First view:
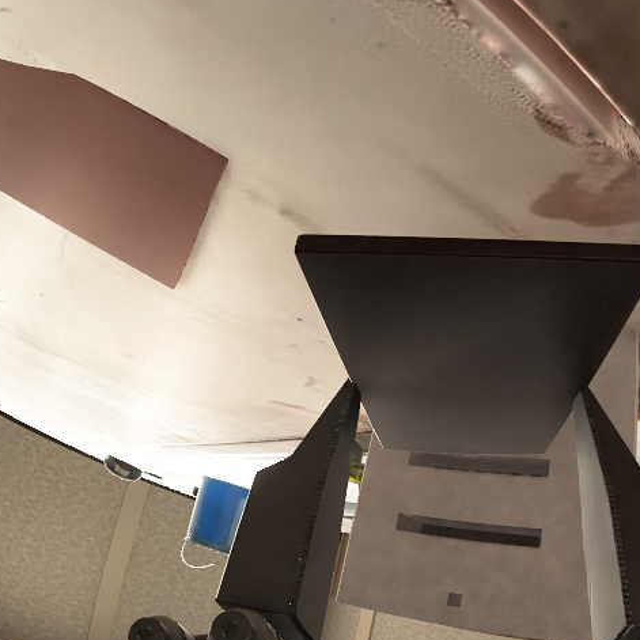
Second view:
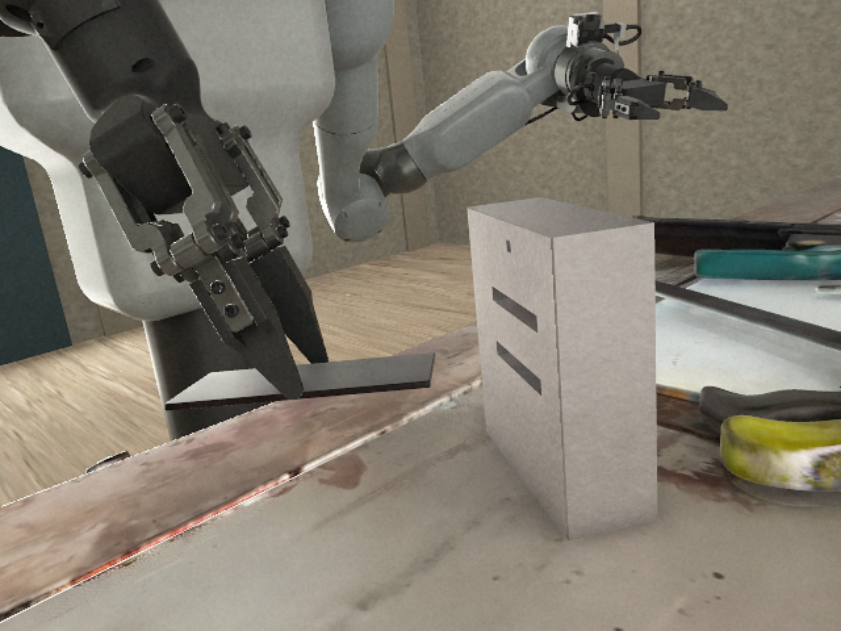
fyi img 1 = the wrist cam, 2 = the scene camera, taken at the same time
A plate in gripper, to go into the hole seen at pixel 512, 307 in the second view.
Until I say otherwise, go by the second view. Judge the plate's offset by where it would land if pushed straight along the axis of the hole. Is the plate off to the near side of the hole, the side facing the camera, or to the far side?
far
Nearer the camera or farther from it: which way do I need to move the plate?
Nearer the camera.
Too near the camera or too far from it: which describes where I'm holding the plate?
Too far from it.
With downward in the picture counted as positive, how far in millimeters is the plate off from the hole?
+20.1 mm
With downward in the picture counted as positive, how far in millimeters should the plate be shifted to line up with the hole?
-20.1 mm
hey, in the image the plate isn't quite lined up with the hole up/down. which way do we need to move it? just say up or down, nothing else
up
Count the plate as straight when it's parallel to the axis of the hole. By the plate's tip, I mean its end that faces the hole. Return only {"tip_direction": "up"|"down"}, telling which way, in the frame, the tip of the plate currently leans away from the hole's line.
{"tip_direction": "down"}
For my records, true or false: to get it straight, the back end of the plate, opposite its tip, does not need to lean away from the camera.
True
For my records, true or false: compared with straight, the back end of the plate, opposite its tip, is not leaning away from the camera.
False
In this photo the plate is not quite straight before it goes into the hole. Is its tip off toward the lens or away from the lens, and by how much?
Toward the lens, 15°
